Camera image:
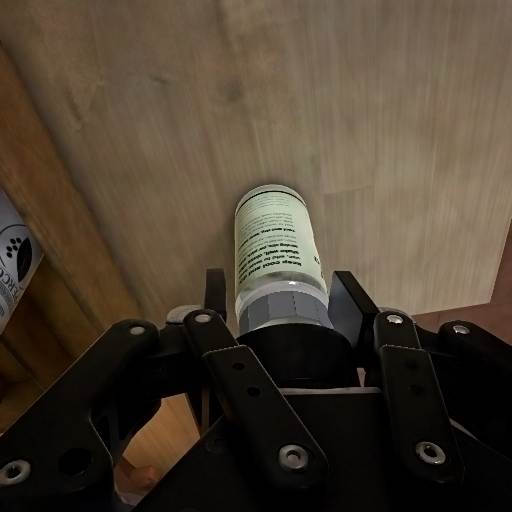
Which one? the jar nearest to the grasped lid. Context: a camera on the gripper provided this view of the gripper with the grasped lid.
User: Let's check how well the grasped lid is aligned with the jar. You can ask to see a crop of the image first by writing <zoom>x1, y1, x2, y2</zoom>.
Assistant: <zoom>120, 150, 420, 450</zoom>
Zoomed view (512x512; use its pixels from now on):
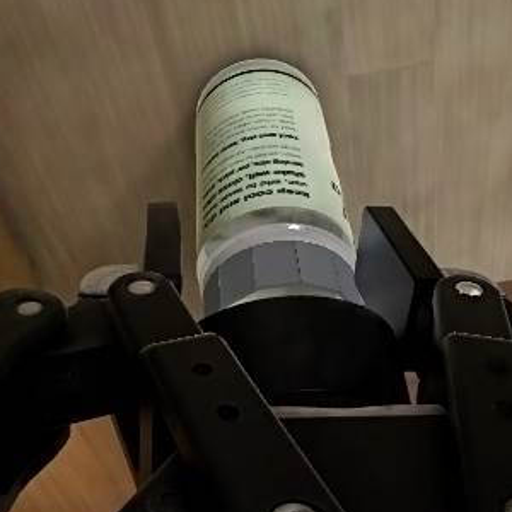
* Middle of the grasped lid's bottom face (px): (281, 359)
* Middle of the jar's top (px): (285, 336)
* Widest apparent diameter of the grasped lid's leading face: 230 px
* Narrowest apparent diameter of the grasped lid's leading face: 114 px
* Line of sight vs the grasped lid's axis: 62°
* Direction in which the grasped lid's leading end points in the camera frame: [-0.06, -0.73, 0.68]
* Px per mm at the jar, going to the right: 3.8
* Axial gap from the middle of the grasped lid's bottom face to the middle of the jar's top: 26.8 mm
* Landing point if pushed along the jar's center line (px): (269, 266)

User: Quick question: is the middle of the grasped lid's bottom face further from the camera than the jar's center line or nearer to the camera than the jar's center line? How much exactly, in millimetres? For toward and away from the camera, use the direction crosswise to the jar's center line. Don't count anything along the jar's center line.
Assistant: Nearer, 27.3 mm

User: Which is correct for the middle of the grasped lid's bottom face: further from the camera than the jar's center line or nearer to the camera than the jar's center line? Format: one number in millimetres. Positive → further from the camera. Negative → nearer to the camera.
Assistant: -27.3

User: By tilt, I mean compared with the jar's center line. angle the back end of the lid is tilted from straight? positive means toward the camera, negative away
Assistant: -8°
